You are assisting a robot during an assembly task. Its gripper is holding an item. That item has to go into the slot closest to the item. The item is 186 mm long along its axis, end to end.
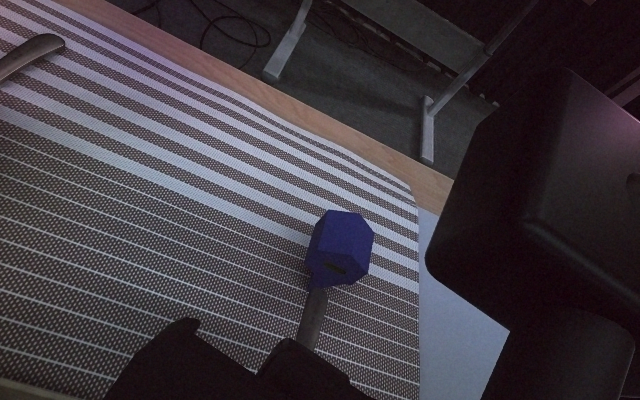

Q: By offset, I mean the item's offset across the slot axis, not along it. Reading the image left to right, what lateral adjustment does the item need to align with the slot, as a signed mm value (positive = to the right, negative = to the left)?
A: +5.9 mm
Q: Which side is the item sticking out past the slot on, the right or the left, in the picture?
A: left
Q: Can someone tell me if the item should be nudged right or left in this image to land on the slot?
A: It should be nudged right.
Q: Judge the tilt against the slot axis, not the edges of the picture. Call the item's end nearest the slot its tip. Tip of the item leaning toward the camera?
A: No
